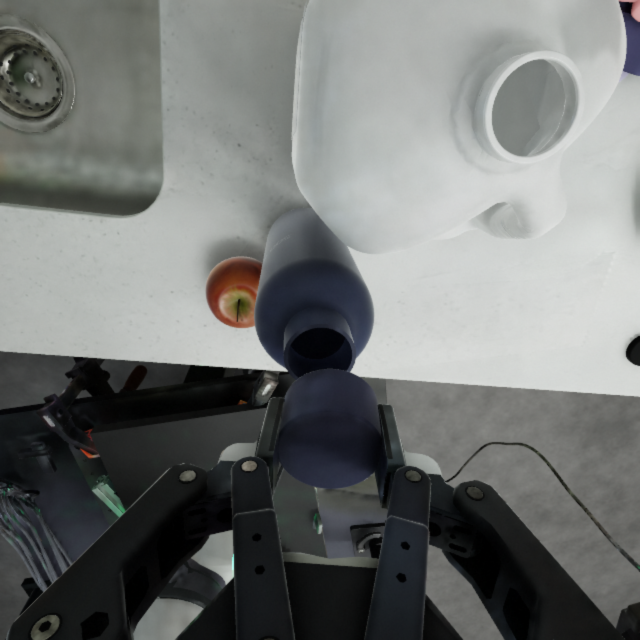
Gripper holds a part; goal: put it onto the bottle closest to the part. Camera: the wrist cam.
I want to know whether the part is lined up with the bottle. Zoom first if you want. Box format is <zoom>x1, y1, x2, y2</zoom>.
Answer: <zoom>240, 270, 440, 470</zoom>
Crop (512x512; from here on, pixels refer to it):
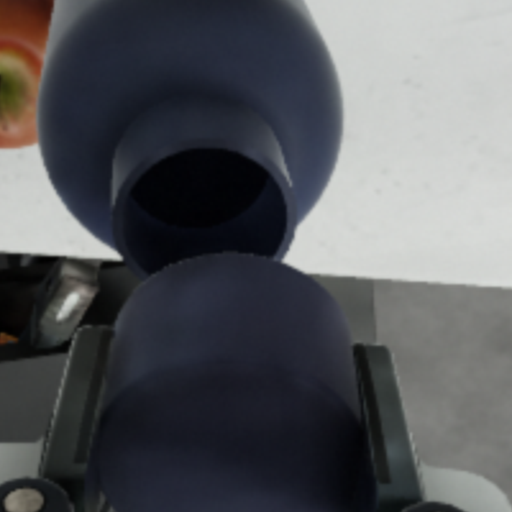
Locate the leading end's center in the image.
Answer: (232, 350)
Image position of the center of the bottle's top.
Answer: (205, 222)
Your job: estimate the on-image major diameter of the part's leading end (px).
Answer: 242
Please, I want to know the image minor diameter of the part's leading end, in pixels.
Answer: 189
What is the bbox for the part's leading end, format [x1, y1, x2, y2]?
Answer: [112, 249, 354, 440]
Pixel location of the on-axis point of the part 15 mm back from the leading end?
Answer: (230, 410)
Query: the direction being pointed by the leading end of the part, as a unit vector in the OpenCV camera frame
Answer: [0.04, -0.47, 0.88]
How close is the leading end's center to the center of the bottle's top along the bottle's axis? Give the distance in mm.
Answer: 29 mm
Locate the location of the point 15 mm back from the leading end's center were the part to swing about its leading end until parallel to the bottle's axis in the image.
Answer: (241, 406)
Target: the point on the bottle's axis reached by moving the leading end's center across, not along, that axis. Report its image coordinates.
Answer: (216, 306)
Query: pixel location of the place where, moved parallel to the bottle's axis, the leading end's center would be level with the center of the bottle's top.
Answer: (219, 262)
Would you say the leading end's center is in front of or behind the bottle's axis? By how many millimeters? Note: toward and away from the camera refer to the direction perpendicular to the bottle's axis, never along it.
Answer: 10 mm behind
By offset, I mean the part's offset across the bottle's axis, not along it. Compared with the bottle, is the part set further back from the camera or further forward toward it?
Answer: Further back
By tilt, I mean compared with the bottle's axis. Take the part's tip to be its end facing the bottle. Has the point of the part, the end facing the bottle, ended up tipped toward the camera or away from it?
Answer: Toward the camera
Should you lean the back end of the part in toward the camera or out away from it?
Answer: toward
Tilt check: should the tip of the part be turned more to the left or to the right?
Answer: left
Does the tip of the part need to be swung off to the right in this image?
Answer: No.
